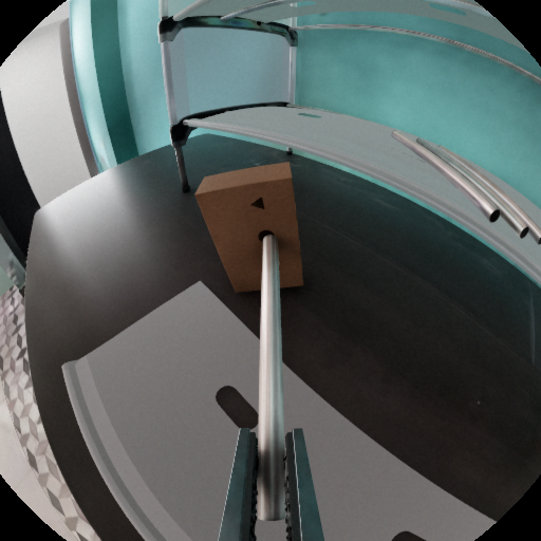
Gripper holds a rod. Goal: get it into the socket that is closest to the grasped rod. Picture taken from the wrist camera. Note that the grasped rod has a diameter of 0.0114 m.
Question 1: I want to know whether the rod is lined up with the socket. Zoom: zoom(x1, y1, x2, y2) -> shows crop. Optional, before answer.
zoom(210, 190, 320, 300)
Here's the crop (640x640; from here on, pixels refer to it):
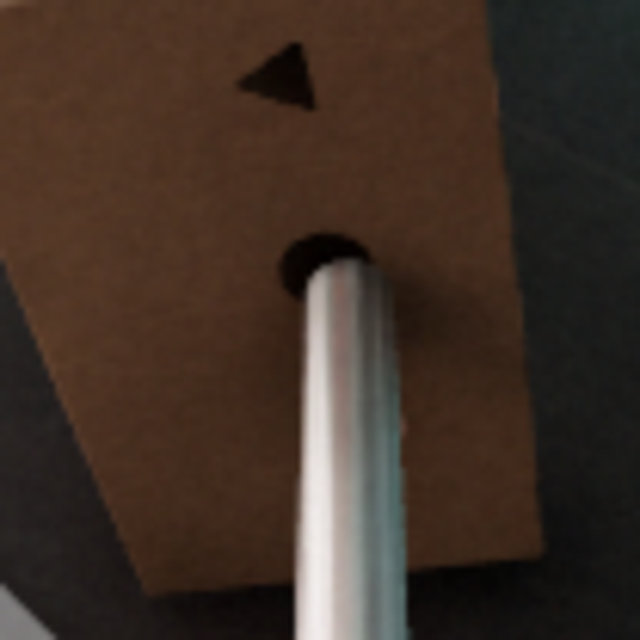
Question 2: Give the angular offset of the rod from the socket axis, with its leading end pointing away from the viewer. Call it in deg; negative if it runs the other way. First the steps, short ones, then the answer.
Leading end at [350, 293]
50 mm back along its center line: [351, 586]
If it were straight, that would be at [347, 591]
The difference has a component of 5.1 px toward the viewer
At about 5.78 px/mm, that's 5.1 / 5.78 = 0.9 mm
Its tail end leans asin(0.9 / 50) = 1° that way, so its leading end points away from the viewer
Final answer: 1
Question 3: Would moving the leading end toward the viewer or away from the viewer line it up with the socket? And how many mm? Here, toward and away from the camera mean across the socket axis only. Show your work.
Leading end at [350, 293], socket at [326, 271]
Gap along the axis ≈ 1.2 mm
Pushed straight in, it lands at [350, 287]
Its miss has a component of 16.2 px away from the viewer
Scale that way ≈ 5.86 px/mm
Offset = 16.2 / 5.86 = 2.8 mm
Final answer: 2.8 mm toward
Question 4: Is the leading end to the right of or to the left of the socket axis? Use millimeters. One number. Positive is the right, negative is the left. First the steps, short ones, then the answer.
Leading end at [350, 293], socket at [326, 271]
Gap along the axis ≈ 1.2 mm
Pushed straight in, it lands at [350, 287]
Its miss has a component of 23.6 px to the right
Scale that way ≈ 7.54 px/mm
Offset = 23.6 / 7.54 = 3.1 mm
Final answer: 3.1
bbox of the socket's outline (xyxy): [278, 232, 374, 307]
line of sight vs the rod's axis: 38°
